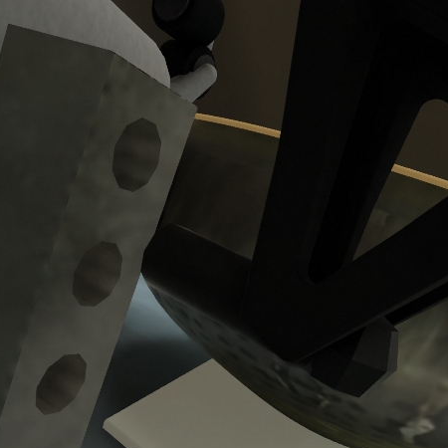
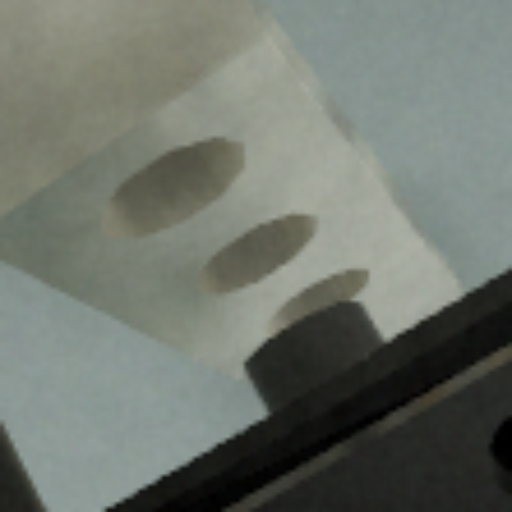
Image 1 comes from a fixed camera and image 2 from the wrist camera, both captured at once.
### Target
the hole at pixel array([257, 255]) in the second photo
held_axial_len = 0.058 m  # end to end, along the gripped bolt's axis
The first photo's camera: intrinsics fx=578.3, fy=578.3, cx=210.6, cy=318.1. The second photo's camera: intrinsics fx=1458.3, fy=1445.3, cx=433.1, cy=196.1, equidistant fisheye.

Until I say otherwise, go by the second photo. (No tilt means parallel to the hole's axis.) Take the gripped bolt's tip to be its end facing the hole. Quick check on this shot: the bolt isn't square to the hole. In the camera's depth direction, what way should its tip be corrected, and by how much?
Away from the camera, 2.6°

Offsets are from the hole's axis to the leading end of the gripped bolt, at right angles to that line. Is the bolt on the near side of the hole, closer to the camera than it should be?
Yes

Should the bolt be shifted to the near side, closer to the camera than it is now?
No

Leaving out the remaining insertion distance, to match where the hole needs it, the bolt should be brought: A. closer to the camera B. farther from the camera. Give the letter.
B
